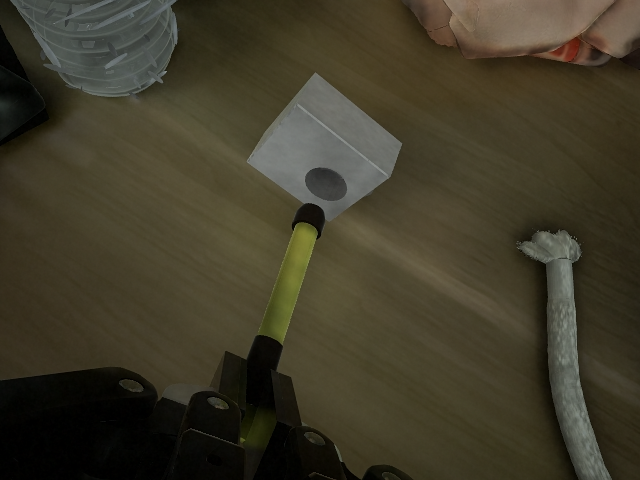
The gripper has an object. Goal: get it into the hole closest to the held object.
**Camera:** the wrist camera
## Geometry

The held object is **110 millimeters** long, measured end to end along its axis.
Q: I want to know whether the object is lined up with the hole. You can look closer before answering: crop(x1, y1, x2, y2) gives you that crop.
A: crop(230, 100, 430, 300)
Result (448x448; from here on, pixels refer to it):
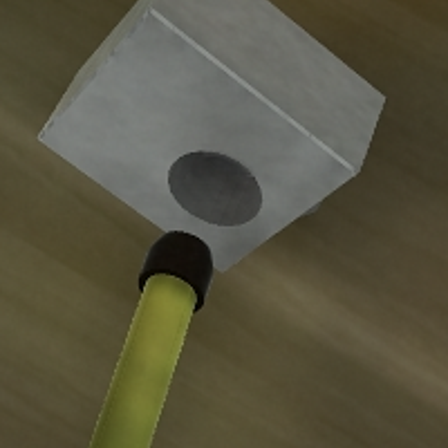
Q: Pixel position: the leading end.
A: (185, 251)
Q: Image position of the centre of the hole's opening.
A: (214, 189)
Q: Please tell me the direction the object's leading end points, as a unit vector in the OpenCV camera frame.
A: [0.32, -0.77, 0.55]
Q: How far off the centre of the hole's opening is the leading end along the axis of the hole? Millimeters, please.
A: 18.4 mm
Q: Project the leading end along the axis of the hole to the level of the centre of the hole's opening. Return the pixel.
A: (218, 177)
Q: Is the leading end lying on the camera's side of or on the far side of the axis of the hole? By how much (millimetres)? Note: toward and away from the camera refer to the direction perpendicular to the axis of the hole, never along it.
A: camera's side, 3.3 mm
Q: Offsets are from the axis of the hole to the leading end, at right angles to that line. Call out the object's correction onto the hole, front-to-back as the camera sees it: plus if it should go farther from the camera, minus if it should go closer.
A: +3.3 mm
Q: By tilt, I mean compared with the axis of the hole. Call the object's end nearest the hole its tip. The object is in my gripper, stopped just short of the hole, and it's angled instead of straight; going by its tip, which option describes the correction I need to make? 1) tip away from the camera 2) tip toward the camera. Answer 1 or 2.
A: 1
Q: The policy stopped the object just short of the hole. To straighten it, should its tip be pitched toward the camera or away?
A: Its tip should be pitched away from the camera.
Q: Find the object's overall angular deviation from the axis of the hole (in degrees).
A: 3.1 deg
